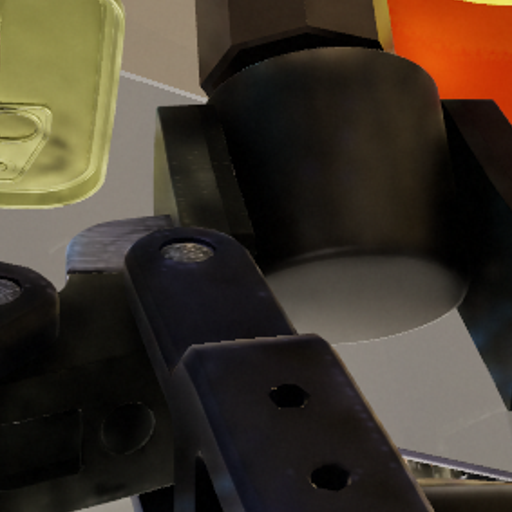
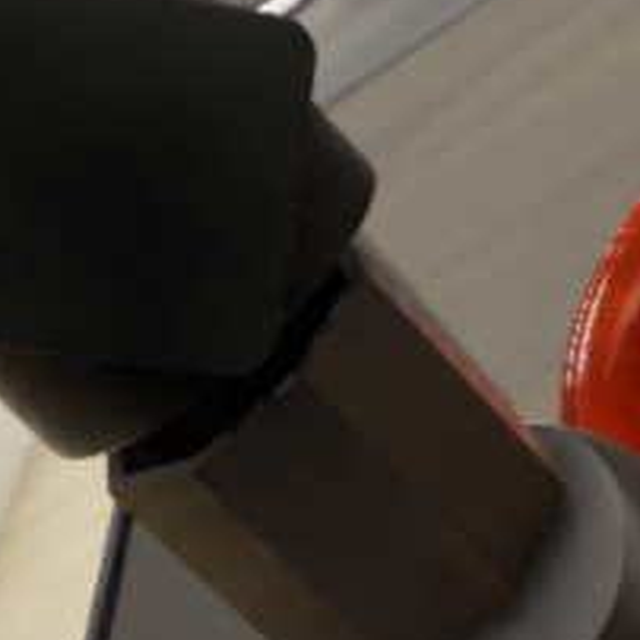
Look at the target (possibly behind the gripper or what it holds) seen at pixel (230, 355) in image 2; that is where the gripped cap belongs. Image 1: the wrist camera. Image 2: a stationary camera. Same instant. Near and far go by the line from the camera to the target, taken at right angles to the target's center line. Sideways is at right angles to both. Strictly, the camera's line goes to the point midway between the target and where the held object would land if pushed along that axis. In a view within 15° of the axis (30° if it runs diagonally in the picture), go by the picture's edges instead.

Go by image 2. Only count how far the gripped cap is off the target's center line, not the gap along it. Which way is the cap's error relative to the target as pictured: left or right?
Right
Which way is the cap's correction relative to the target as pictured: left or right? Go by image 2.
Left
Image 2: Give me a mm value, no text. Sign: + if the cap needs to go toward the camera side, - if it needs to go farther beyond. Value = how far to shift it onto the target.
3
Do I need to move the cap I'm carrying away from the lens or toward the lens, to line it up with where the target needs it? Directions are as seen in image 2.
I need to move it toward the lens.
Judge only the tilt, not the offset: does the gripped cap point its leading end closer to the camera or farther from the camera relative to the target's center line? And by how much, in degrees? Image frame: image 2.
closer, 1°
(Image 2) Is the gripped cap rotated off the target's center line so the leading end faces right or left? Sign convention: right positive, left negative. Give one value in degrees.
-2
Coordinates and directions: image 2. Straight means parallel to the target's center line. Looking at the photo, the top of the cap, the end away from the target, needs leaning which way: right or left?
left
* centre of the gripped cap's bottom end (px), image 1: (318, 109)
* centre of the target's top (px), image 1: (299, 83)
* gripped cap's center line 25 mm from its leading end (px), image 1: (342, 293)
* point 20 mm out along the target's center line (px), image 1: (315, 224)
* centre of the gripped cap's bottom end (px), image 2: (213, 306)
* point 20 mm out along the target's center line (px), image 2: (31, 154)
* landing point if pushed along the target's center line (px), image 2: (237, 330)
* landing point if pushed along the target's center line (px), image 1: (316, 91)
